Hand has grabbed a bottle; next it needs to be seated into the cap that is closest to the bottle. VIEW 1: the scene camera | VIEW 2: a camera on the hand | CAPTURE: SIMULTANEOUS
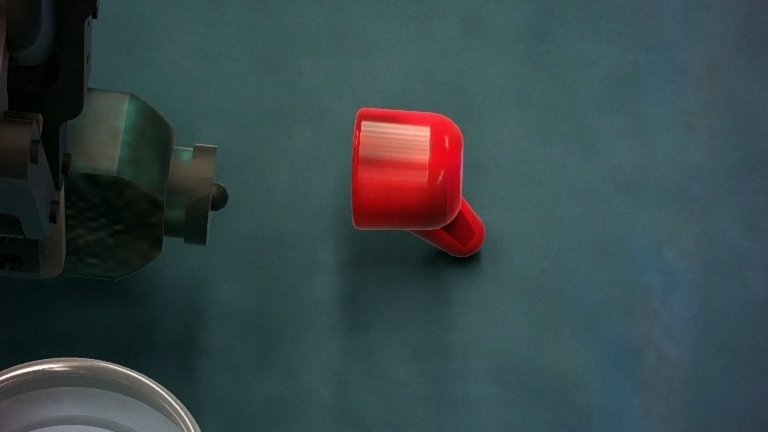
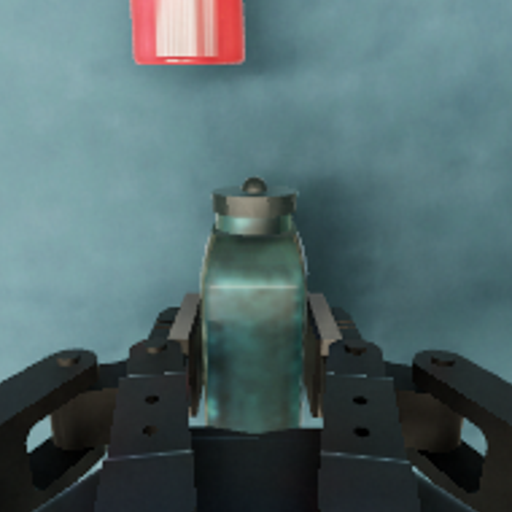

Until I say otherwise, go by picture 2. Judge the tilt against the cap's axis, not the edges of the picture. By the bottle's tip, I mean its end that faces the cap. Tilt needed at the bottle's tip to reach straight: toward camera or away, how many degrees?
Toward, 6°
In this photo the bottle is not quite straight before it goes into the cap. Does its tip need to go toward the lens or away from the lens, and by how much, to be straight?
Toward the lens, 6°
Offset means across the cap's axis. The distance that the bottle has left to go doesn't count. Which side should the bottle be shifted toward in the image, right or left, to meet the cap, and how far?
Left, 16.1 mm
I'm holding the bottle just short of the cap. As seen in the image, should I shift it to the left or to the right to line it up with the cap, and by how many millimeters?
To the left, 16.1 mm
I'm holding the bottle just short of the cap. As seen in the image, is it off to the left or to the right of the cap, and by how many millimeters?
To the right, 16.1 mm
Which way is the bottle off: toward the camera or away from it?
Toward the camera, 8.7 mm.
